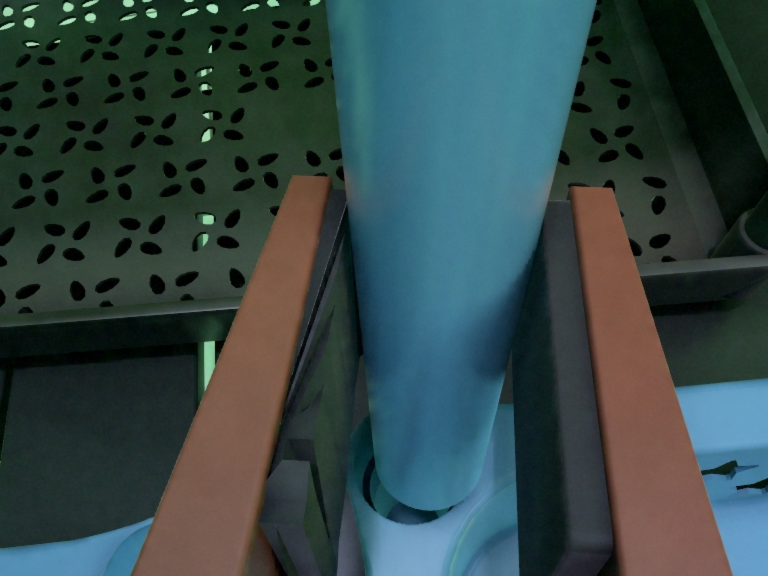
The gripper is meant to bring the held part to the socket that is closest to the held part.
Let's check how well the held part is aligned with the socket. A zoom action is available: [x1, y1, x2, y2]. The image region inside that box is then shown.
[190, 160, 590, 560]
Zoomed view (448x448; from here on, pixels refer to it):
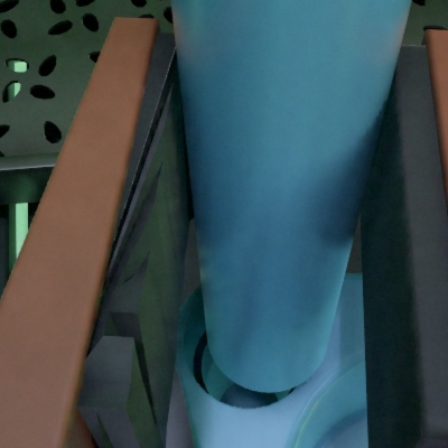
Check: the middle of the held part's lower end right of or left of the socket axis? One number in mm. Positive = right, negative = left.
+2.8
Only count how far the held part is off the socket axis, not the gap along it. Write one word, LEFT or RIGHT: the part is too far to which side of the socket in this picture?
RIGHT
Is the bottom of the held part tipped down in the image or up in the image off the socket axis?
Down
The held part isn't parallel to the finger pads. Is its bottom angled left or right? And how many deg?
Left, 0.4°
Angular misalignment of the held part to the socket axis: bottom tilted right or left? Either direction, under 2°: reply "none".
none
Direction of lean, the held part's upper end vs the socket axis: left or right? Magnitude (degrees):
Right, 1.0°
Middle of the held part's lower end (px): (266, 337)
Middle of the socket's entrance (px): (247, 340)
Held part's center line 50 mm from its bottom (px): (282, 102)
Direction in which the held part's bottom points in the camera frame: [0.02, 0.65, 0.76]
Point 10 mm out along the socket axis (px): (247, 322)
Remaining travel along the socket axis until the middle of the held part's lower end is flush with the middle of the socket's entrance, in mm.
Unclear when looking along the axis: probably 0 to 13 mm. A side view would help.
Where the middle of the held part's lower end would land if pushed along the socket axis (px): (266, 342)
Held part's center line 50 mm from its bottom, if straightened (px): (277, 197)
